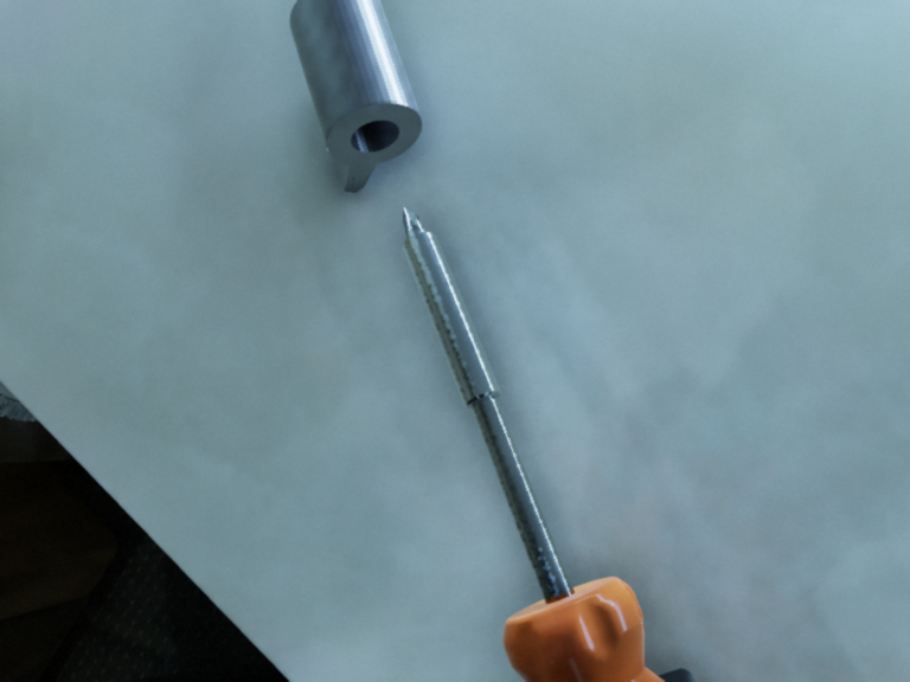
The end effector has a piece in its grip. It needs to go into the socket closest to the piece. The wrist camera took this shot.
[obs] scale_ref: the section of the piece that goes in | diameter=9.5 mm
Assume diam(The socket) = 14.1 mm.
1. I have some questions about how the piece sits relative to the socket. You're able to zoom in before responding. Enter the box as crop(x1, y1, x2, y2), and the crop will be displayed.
crop(280, 50, 560, 330)
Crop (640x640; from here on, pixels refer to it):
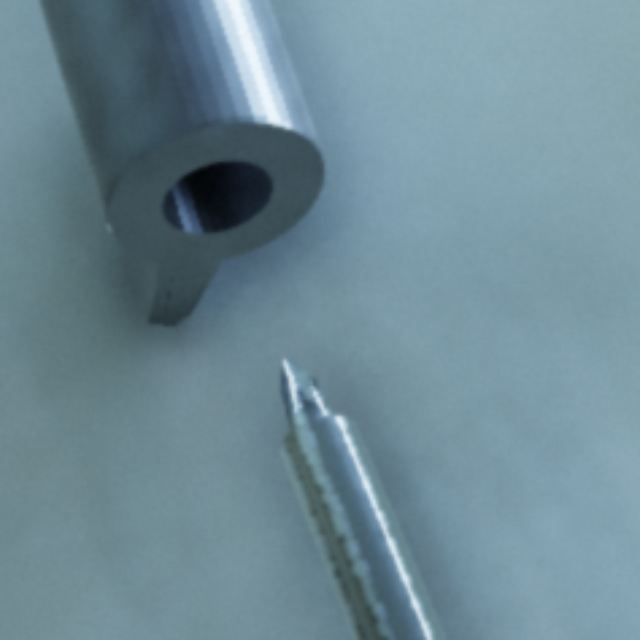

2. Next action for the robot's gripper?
Tilt the piece's rear end 3 degrees left and 7 degrees to the far side, pivoting on its leading end. Move the piece 1.7 mm left. Then push it straight in.

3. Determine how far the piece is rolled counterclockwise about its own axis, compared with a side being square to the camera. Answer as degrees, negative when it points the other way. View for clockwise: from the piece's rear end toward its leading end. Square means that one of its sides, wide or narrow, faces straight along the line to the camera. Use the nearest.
-1
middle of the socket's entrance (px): (218, 198)
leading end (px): (286, 360)
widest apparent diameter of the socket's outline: 113 px
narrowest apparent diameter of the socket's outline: 67 px
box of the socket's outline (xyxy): [162, 160, 272, 233]
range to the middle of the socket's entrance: 17.9 cm
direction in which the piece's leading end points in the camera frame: [-0.34, -0.87, 0.34]
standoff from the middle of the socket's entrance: 23.8 mm
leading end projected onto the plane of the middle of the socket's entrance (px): (231, 192)
